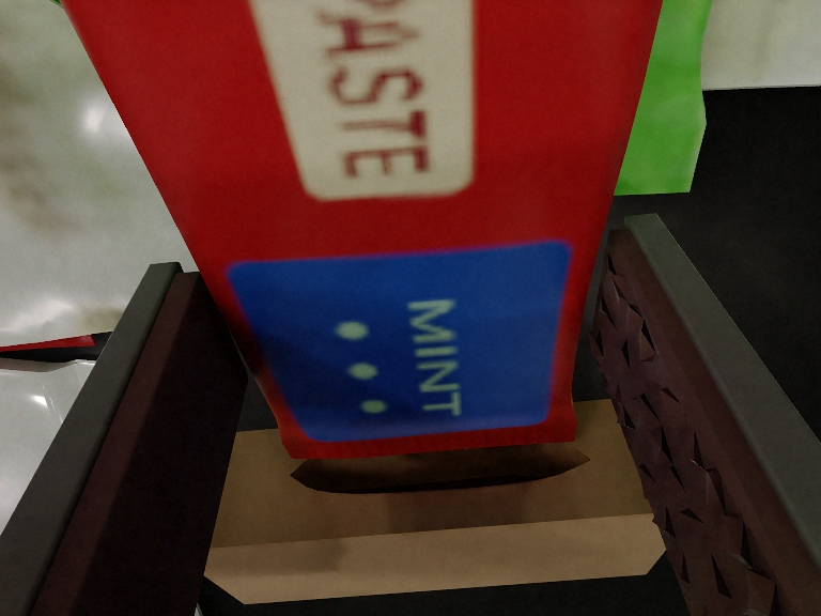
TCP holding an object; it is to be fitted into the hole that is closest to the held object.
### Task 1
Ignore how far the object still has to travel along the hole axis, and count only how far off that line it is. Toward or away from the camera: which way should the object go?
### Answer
Toward the camera
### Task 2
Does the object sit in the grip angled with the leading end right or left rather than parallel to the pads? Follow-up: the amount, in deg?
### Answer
1° right
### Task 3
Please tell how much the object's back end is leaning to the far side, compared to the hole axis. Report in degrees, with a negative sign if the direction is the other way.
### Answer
1
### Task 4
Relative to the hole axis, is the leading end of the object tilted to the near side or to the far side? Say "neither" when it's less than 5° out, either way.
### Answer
neither
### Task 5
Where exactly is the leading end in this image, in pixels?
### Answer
(431, 449)
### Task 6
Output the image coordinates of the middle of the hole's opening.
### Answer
(437, 465)
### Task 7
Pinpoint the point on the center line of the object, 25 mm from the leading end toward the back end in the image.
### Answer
(416, 368)
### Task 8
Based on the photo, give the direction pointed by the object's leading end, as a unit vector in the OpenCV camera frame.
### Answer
[0.11, 0.63, 0.77]
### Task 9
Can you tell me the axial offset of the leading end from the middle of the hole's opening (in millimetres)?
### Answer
2.4
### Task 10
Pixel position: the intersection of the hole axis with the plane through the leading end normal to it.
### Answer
(436, 460)
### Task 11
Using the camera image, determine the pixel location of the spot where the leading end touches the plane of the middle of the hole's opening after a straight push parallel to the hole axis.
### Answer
(432, 455)
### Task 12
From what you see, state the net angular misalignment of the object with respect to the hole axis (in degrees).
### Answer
1
